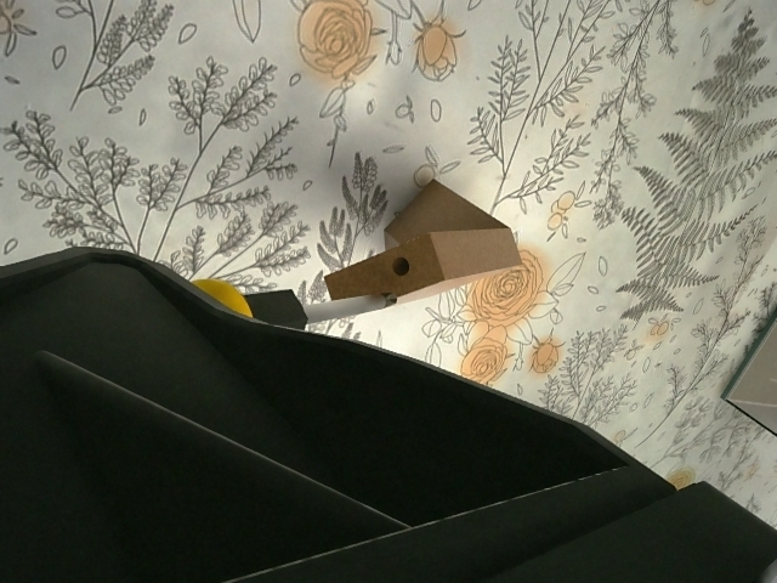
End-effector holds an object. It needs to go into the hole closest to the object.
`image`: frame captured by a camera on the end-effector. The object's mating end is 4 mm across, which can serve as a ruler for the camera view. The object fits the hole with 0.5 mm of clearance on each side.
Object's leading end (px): (395, 298)
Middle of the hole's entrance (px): (400, 266)
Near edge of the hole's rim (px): (409, 264)
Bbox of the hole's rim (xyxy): [392, 257, 409, 276]
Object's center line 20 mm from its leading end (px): (353, 306)
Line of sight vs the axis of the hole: 29 deg
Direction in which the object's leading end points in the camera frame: [0.49, -0.08, 0.87]
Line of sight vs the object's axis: 29 deg
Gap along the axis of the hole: 3.2 mm
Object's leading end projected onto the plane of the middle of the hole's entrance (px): (401, 297)
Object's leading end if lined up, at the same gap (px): (394, 267)

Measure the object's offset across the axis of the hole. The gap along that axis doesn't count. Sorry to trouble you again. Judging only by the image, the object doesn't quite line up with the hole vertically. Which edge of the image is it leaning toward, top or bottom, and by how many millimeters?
Bottom, 7.9 mm

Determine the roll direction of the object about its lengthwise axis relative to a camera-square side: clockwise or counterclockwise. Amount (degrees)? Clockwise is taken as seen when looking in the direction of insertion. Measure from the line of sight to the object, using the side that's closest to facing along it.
8 deg counterclockwise

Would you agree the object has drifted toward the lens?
No

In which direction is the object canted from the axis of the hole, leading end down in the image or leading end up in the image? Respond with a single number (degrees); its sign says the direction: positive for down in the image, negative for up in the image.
1

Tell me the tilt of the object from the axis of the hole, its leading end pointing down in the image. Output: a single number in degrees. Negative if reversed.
1

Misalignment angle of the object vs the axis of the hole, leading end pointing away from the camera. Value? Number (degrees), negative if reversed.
1
